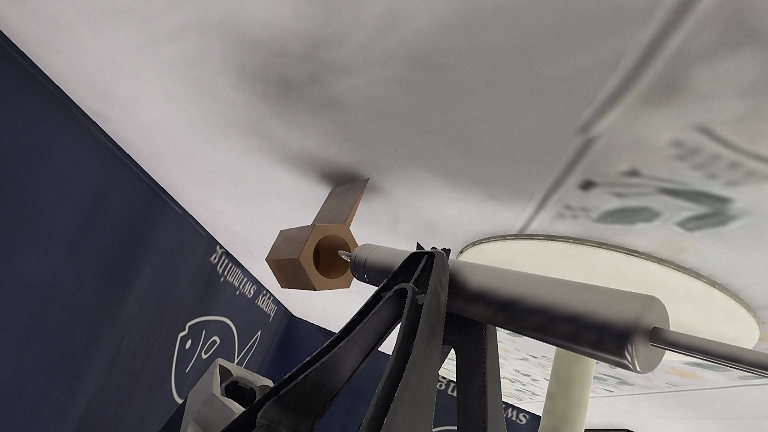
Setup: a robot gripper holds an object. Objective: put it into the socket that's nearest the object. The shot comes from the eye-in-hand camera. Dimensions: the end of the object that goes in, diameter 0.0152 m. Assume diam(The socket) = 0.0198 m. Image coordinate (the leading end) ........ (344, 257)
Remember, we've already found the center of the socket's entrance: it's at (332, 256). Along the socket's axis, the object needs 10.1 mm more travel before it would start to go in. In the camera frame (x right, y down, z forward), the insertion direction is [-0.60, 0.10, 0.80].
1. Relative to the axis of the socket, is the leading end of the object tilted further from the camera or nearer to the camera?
Further

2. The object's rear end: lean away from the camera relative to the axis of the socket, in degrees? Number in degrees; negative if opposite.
-3

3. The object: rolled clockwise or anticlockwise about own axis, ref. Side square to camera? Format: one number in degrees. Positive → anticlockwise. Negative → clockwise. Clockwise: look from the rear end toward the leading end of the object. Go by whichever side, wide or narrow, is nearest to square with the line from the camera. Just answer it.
-15
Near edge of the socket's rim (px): (312, 257)
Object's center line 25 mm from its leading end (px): (376, 265)
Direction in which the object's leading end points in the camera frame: [-0.55, -0.04, 0.83]
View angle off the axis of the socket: 30 deg
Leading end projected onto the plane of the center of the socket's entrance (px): (332, 257)
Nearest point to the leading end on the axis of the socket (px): (344, 256)
